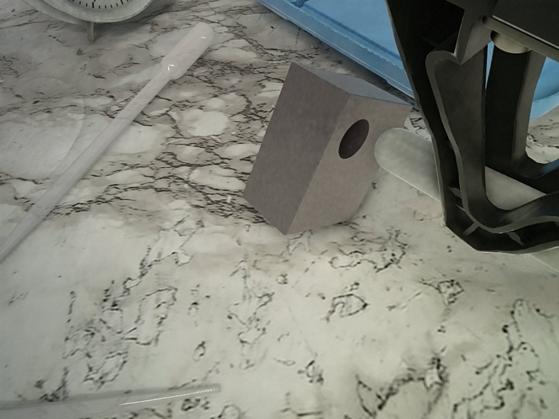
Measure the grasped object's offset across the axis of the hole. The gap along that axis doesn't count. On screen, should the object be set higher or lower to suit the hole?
lower
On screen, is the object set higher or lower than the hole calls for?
higher
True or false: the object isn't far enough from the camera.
True
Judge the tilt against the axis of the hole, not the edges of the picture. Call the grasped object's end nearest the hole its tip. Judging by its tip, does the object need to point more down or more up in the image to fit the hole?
up
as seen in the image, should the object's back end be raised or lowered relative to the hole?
it should be lowered.
